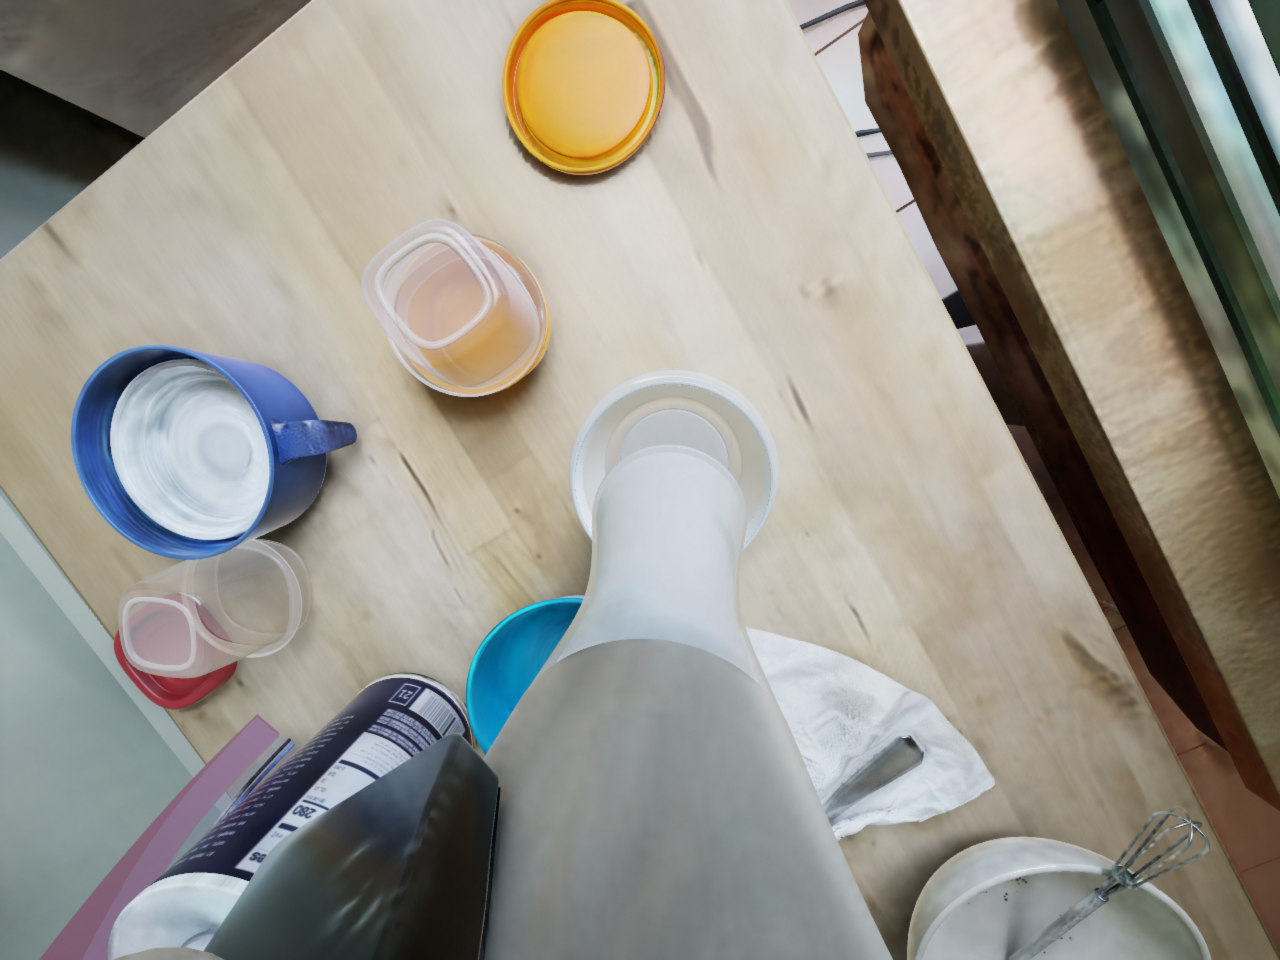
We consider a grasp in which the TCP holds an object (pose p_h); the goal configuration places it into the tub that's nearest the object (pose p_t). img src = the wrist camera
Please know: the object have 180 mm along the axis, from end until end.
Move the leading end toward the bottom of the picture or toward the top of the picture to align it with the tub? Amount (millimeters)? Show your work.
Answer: Leading end at (668, 519), tub at (671, 483)
Gap along the axis ≈ 11.1 mm
Pushed straight in, it lands at (669, 513)
Its miss has a component of 30.2 px toward the bottom of the picture
Scale that way ≈ 2.31 px/mm
Offset = 30.2 / 2.31 = 13.1 mm
So: 13.1 mm up

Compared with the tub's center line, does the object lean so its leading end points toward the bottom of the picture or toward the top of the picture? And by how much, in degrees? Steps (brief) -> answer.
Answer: Leading end at (668, 519)
50 mm back along its center line: (664, 572)
If it were straight, that would be at (665, 557)
The difference has a component of 14.6 px toward the bottom of the picture
At about 3.11 px/mm, that's 14.6 / 3.11 = 4.7 mm
Its back end leans asin(4.7 / 50) = 5° that way, so its leading end points toward the top of the picture
So: 5 degrees up

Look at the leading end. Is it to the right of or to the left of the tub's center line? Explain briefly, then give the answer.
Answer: Leading end at (668, 519), tub at (671, 483)
Gap along the axis ≈ 11.1 mm
Pushed straight in, it lands at (669, 513)
Its miss has a component of 1.9 px left
Scale that way ≈ 2.36 px/mm
Offset = 1.9 / 2.36 = 0.8 mm
So: left

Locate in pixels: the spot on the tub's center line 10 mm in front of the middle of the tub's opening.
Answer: (671, 487)

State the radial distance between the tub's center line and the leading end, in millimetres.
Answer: 13.1
